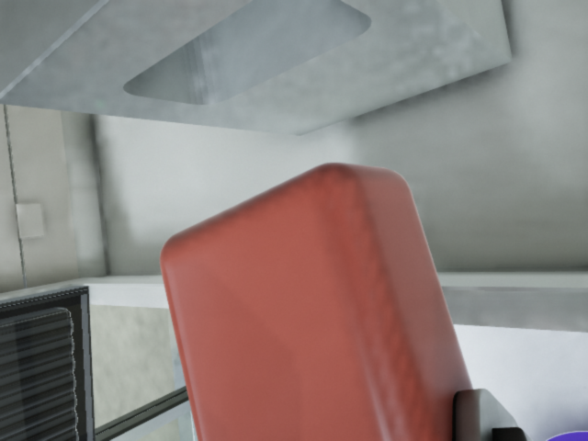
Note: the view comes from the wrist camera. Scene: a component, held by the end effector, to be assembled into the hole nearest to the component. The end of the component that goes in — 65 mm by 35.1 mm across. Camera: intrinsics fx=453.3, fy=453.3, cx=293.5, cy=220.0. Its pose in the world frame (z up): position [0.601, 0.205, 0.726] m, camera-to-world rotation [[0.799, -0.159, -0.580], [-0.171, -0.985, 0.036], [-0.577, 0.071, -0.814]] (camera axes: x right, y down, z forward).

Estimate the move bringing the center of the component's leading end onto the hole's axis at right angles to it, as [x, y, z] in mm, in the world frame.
[-2.3, 0.0, -0.6]

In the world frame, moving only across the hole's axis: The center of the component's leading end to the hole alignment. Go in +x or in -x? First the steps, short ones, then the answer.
Move right ≈ -1.5 mm, along [0.78, 0.00, -0.62]
Move away from the camera ≈ 1.9 mm, along [-0.62, 0.00, -0.78]
x: -1.5 × 0.78 + 1.9 × -0.62 = -2.3 mm
So: -x

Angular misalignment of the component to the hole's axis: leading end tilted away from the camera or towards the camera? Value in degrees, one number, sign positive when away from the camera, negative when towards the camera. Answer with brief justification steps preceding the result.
If it were straight, the component would be seen about 85° from end-on
It's seen about 78° from end-on
Its tail end leans 85 - 78 = 7° towards the camera, so its leading end points away from the camera
So: 7

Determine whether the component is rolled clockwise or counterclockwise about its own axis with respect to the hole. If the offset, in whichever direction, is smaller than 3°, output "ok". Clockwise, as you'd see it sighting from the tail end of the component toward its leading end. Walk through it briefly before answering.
Across its leading end, its midline runs from (200, 233) to (364, 159)
Matched to the hole, that would run from (201, 233) to (364, 159)
So it's rolled about 0°
So: ok

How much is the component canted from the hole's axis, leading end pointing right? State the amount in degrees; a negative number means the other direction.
-5

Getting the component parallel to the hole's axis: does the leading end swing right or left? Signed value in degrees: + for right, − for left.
5

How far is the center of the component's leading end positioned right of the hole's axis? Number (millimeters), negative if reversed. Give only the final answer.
1.5
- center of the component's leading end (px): (270, 202)
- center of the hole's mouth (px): (240, 60)
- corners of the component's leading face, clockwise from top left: (159, 236), (327, 154), (394, 163), (235, 230)
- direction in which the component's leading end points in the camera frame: [-0.25, -0.95, 0.15]
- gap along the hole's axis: 38.4 mm
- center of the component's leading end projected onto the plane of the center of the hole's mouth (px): (245, 56)
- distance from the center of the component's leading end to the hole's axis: 2.4 mm
